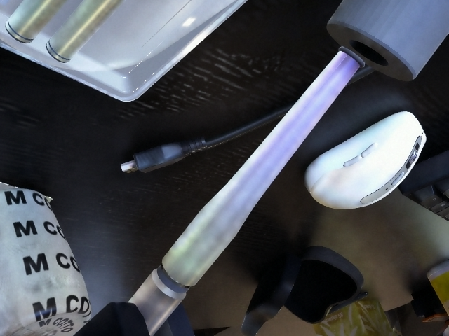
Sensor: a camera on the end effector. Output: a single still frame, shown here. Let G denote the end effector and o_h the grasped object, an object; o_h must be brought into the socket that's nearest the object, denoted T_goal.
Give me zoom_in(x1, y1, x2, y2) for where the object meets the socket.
zoom_in(189, 0, 449, 260)
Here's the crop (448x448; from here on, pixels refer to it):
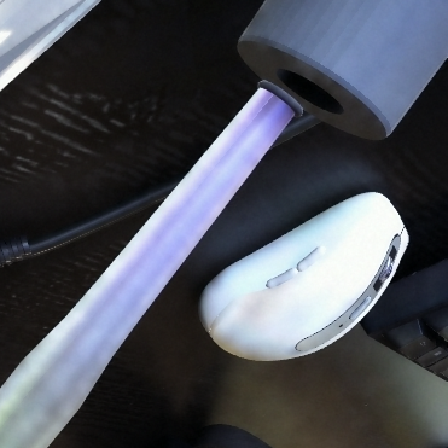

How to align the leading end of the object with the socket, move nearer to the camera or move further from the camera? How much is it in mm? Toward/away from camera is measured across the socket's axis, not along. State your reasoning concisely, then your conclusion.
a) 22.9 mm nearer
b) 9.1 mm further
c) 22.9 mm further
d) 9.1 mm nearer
Leading end at (282, 95), socket at (309, 91)
Gap along the axis ≈ 4.0 mm
Pushed straight in, it lands at (303, 65)
Its miss has a component of 19.2 px nearer to the camera
Scale that way ≈ 2.1 px/mm
Offset = 19.2 / 2.1 = 9.1 mm
Answer: b

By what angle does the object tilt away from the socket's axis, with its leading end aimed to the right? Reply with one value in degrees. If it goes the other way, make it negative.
4
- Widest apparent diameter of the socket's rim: 80 px
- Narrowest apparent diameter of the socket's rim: 19 px
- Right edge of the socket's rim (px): (343, 113)
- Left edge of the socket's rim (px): (275, 70)
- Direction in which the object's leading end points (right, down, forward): [0.60, -0.77, -0.20]
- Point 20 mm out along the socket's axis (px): (215, 224)
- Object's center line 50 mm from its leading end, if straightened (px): (43, 436)
